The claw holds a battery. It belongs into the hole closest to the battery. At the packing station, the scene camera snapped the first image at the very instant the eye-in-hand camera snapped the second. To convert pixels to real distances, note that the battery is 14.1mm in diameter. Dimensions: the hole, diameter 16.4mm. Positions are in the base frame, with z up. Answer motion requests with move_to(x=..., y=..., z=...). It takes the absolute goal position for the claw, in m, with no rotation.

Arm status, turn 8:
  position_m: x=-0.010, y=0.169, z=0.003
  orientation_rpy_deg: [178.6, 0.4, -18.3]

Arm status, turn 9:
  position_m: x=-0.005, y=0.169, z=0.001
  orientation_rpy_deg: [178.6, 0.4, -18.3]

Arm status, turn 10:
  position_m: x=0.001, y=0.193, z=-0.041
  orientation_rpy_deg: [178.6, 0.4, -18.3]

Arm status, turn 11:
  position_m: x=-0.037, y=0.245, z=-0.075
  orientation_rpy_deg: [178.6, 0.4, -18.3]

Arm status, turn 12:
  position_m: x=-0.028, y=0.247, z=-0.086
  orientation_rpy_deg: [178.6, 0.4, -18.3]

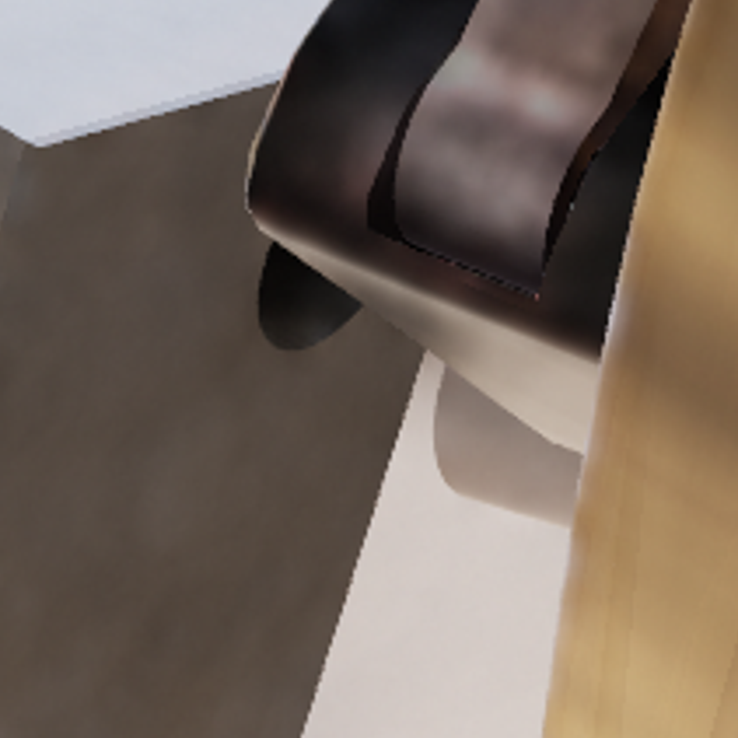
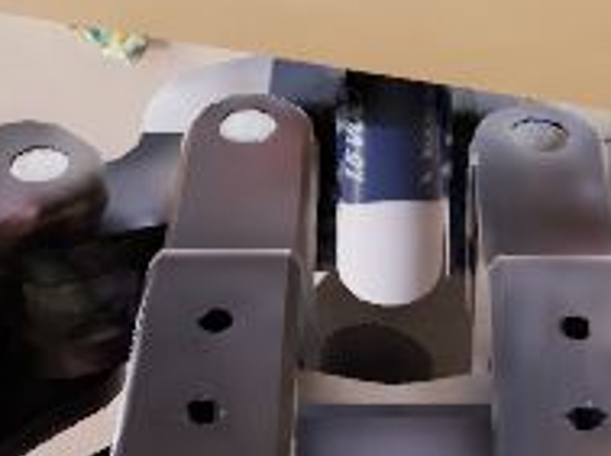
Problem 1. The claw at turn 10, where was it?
x=0.001, y=0.193, z=-0.041
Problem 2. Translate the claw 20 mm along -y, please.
move_to(x=-0.028, y=0.227, z=-0.086)
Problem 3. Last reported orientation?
[178.6, 0.4, -18.3]
